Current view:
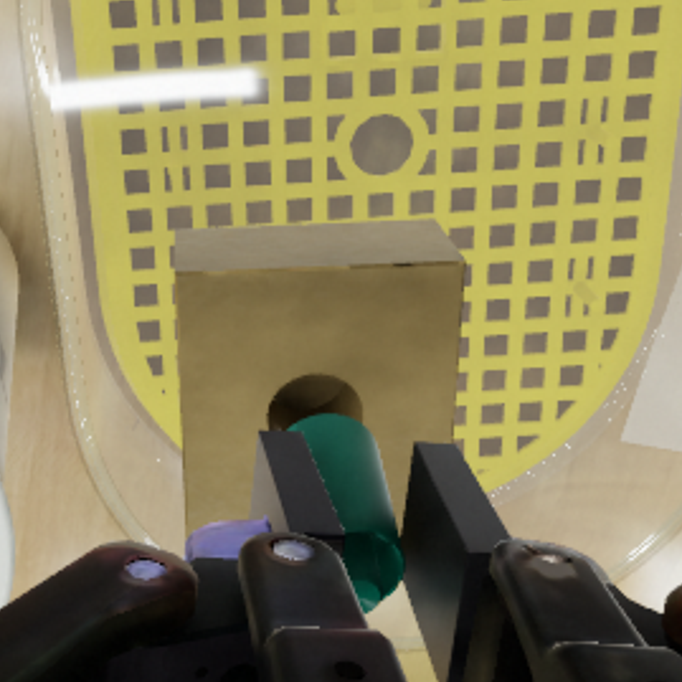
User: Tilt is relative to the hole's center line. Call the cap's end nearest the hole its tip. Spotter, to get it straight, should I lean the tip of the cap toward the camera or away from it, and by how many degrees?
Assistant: Away from the camera, 3.8°

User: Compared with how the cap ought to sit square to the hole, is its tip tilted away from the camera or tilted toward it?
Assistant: Toward it

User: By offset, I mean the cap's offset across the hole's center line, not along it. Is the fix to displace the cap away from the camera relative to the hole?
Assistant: Yes

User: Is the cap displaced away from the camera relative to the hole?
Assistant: No

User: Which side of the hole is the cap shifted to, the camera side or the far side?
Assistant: The camera side, 7.3 mm.
